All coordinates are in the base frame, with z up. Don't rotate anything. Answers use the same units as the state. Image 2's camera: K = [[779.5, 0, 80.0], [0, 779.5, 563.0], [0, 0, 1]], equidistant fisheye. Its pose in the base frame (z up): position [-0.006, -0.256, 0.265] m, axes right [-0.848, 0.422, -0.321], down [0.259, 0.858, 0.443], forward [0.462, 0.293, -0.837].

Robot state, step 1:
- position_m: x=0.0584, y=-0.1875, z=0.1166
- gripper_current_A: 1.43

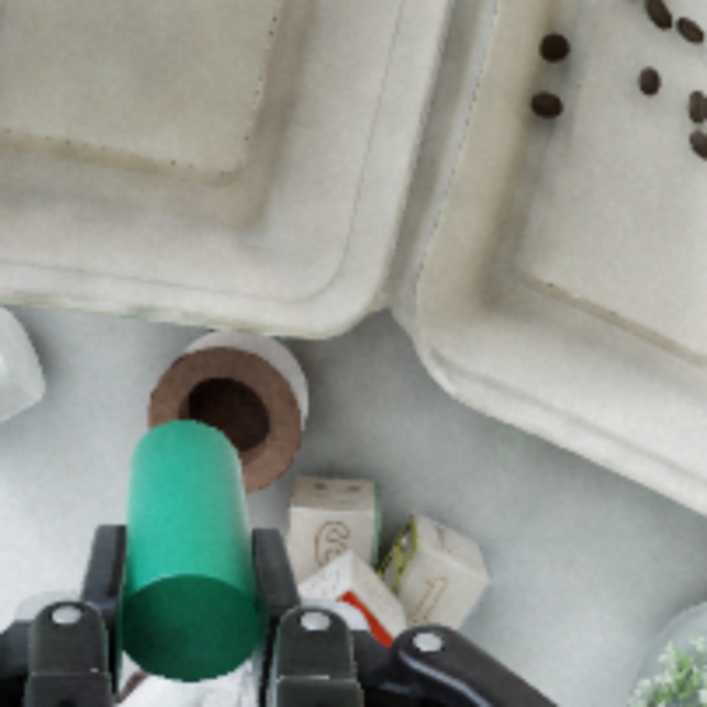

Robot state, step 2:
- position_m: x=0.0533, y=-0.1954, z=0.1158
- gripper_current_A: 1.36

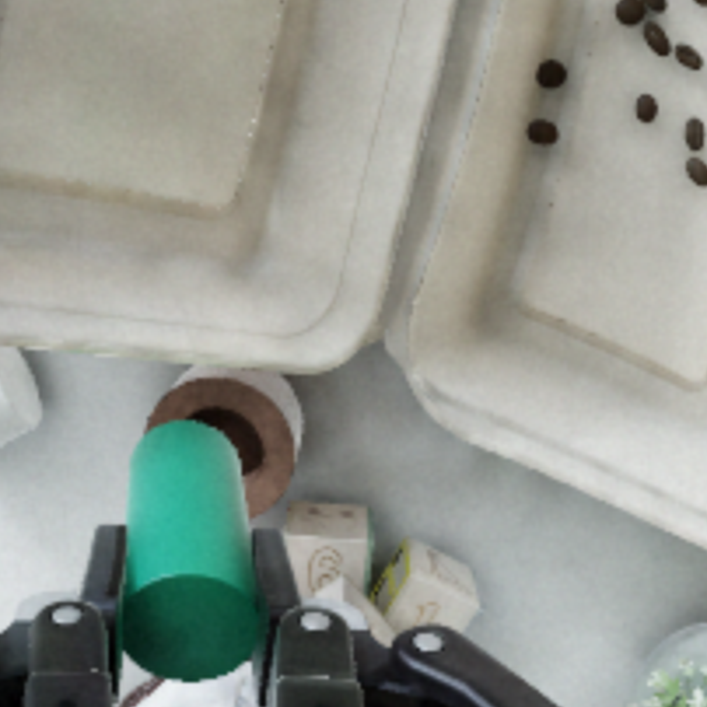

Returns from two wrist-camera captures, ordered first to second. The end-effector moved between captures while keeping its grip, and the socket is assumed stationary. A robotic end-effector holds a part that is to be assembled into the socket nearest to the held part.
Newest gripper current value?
1.36 A

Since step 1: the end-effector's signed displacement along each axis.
x=-0.0051, y=-0.0079, z=-0.0008

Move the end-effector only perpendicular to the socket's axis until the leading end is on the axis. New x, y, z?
x=0.0573, y=-0.1844, z=0.1158
